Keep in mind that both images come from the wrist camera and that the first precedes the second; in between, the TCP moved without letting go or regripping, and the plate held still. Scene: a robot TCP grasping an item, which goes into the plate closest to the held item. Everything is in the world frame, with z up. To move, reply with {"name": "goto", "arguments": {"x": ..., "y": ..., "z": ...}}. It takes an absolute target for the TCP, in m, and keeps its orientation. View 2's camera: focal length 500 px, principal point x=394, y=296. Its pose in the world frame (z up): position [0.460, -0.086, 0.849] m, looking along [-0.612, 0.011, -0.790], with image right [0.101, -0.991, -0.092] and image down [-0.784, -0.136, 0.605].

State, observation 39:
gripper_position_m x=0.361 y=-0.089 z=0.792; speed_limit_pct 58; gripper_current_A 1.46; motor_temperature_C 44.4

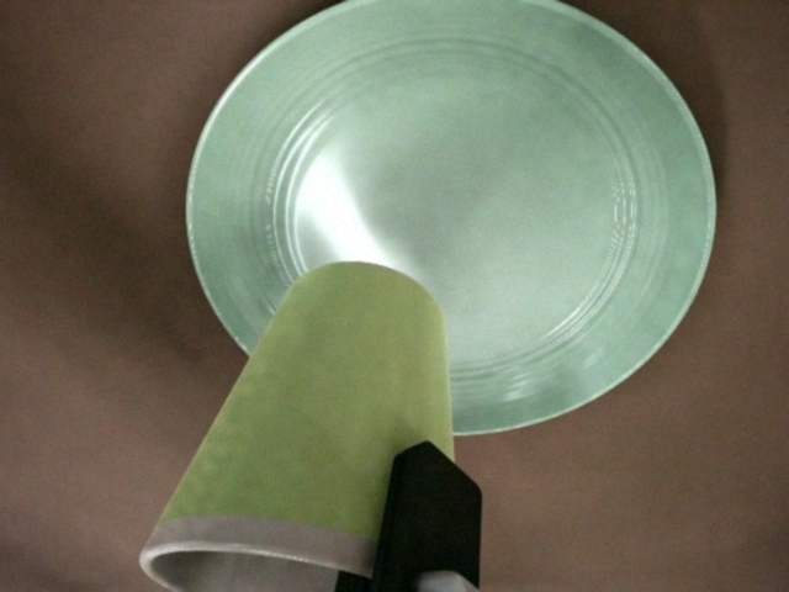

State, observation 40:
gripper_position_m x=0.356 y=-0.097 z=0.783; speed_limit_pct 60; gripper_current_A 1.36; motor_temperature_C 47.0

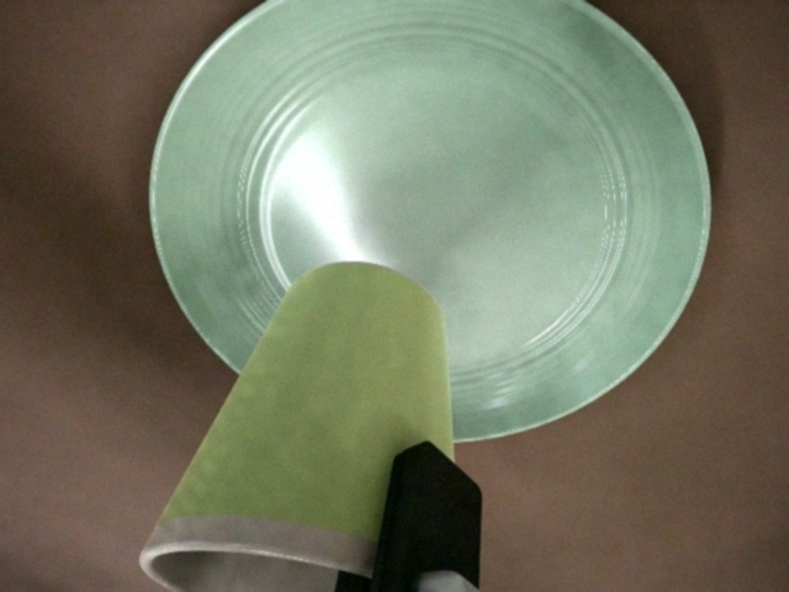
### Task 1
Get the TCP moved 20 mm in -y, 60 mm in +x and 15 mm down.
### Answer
{"name": "goto", "arguments": {"x": 0.416, "y": -0.117, "z": 0.768}}
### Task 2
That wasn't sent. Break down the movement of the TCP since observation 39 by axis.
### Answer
x=-0.005 y=-0.008 z=-0.009
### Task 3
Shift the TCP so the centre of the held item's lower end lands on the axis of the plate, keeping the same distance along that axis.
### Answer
{"name": "goto", "arguments": {"x": 0.363, "y": -0.113, "z": 0.783}}
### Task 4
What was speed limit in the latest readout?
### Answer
60%
